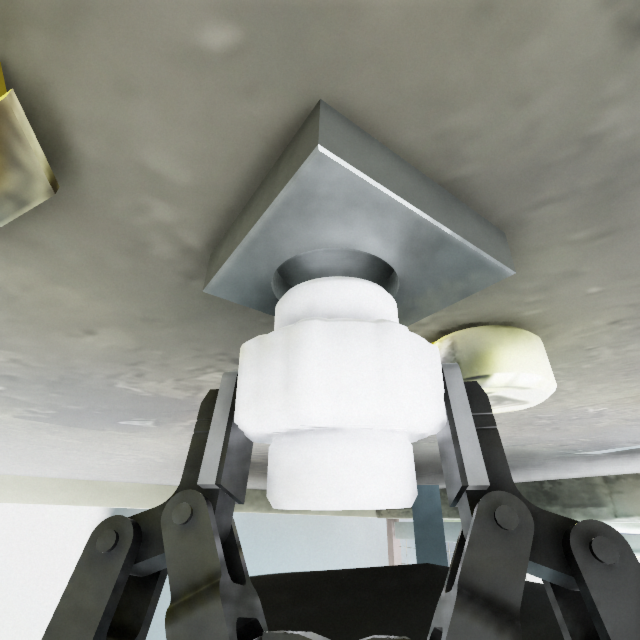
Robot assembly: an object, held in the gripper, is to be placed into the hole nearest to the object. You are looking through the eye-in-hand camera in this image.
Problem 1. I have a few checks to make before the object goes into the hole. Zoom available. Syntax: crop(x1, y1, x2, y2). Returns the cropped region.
crop(140, 230, 520, 610)
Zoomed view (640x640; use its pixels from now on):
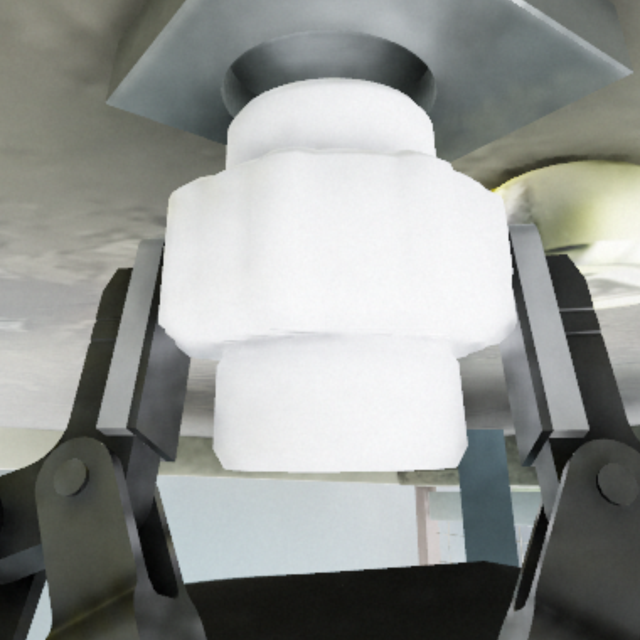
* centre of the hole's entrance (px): (328, 99)
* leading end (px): (329, 126)
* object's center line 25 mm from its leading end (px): (332, 239)
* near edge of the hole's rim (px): (328, 29)
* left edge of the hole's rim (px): (222, 98)
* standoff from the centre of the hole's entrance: 4.1 mm
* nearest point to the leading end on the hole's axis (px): (328, 115)
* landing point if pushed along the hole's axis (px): (329, 110)
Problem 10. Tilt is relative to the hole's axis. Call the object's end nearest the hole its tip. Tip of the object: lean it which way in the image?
Right
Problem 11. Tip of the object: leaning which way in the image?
Left
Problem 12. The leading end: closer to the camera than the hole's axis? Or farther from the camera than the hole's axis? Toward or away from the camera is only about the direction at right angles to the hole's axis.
farther
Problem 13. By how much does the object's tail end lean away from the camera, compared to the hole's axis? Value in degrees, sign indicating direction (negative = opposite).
4
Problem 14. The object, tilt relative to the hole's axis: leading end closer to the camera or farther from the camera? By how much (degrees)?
4° closer
